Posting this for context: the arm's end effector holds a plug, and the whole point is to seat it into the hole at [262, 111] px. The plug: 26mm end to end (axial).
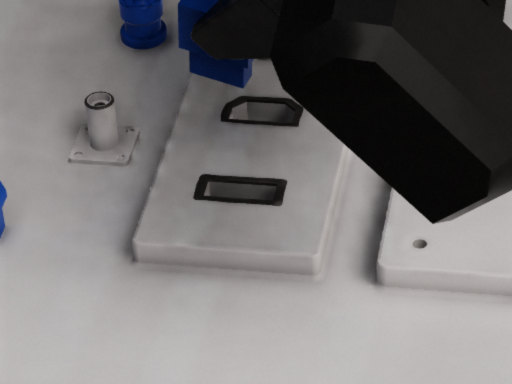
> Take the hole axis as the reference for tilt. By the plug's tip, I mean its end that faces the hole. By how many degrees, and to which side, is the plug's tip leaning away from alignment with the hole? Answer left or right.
3 degrees, left

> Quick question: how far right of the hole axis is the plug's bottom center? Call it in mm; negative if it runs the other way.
-10.5

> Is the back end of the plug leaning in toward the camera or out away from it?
toward

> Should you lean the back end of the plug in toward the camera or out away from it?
away

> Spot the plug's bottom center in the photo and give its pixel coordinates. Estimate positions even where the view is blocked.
(222,71)

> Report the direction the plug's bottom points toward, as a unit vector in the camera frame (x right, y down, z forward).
[-0.01, 0.69, 0.72]

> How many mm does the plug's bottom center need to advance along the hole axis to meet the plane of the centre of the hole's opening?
15.0 mm

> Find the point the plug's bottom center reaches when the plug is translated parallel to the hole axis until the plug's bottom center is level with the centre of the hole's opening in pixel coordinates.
(225,114)

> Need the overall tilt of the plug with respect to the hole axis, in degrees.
9°
